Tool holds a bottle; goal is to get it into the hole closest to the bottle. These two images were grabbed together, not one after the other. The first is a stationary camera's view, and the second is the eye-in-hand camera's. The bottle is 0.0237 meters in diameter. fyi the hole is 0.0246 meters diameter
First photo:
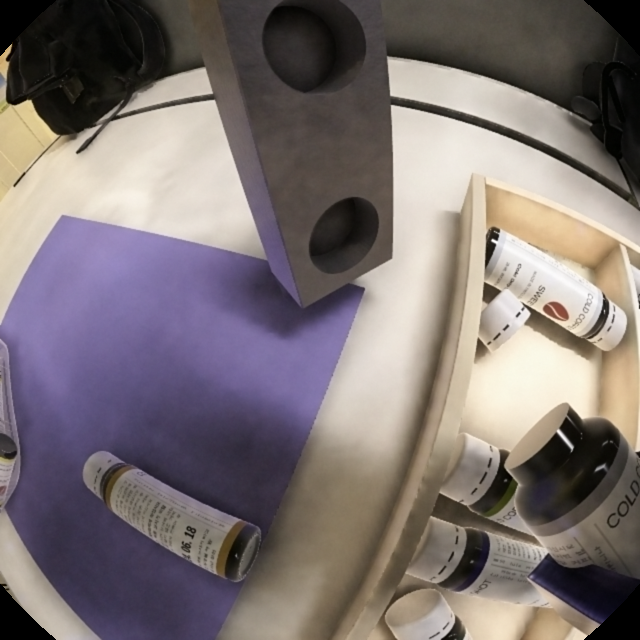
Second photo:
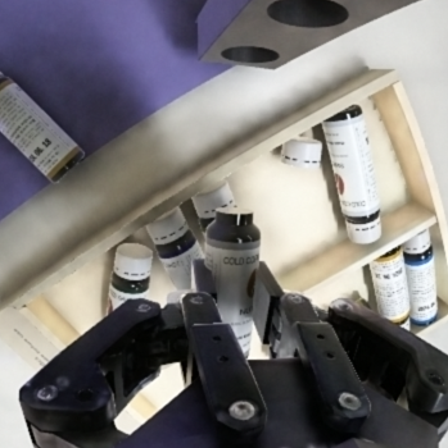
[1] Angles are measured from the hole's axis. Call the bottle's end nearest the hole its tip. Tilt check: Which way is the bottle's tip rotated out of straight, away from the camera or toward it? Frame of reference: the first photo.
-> The tip is rotated 4.1° toward the camera.
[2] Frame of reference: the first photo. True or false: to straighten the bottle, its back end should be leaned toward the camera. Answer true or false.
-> true
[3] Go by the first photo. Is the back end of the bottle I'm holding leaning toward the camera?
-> No.
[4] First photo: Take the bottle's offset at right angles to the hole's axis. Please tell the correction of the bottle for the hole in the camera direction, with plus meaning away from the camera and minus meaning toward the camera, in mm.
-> +4 mm
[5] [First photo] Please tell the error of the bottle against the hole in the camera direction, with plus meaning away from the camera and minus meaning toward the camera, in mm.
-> -4 mm
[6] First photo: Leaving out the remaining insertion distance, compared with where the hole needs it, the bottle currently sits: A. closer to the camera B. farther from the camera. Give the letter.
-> A
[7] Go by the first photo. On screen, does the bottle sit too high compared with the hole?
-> No
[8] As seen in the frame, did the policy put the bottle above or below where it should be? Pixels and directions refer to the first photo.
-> Below
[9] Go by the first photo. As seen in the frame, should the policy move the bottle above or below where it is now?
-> Above
